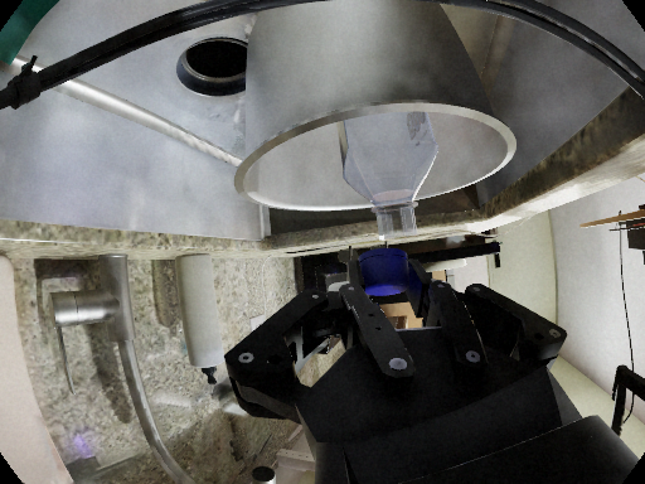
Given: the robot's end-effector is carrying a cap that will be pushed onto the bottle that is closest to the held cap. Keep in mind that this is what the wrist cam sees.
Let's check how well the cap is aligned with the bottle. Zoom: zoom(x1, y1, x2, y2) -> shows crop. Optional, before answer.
zoom(310, 210, 440, 340)
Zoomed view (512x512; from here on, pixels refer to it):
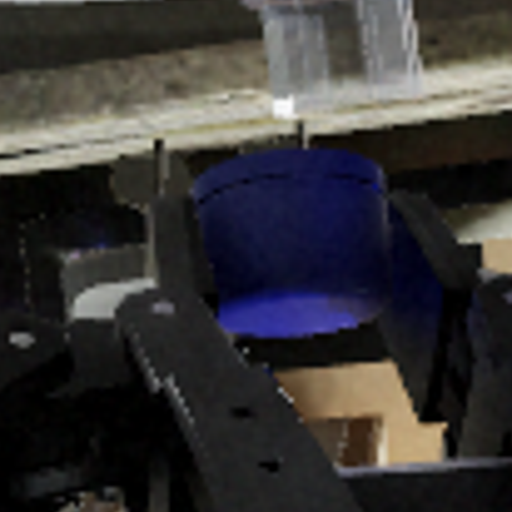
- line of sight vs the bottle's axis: 86 degrees
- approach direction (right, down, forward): [-0.11, -0.99, 0.08]
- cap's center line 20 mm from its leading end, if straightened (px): [300, 308]

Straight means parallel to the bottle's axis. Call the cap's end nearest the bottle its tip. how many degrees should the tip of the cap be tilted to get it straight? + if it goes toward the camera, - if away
+21°

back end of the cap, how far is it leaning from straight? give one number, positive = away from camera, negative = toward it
-21°
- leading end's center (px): [287, 186]
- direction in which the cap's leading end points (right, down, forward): [0.01, -0.91, 0.42]
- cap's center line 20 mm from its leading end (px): [296, 305]

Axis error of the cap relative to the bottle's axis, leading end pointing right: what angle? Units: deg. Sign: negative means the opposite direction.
+1

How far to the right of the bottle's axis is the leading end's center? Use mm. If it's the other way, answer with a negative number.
-12

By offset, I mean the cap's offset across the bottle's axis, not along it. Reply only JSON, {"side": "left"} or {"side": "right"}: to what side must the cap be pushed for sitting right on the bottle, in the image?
{"side": "right"}
